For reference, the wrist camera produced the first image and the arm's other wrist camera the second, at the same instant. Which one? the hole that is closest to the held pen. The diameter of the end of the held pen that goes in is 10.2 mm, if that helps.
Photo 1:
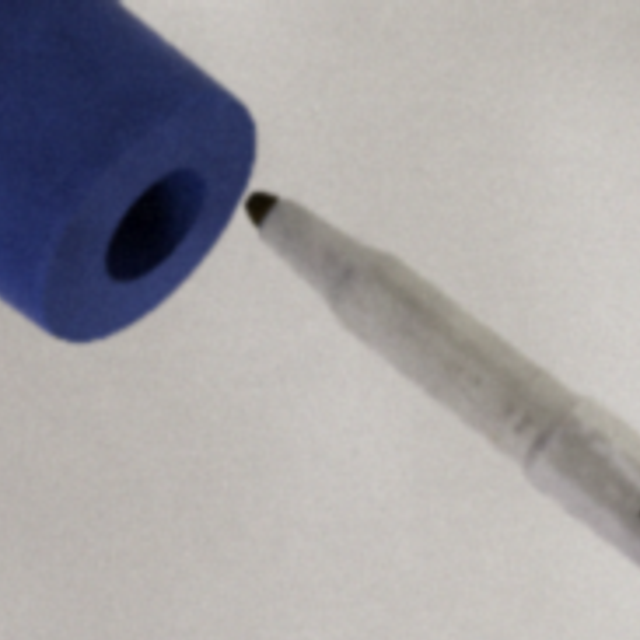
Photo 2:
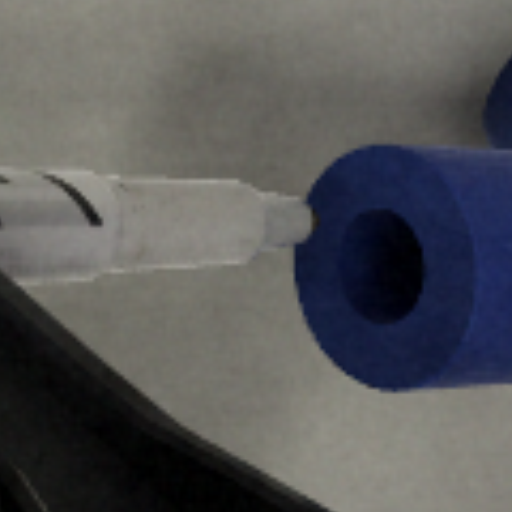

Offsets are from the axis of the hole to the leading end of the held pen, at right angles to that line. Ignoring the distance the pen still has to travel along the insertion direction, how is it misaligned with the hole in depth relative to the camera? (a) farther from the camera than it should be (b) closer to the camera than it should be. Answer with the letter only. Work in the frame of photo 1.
a
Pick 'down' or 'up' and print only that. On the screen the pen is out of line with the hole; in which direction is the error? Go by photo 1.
up
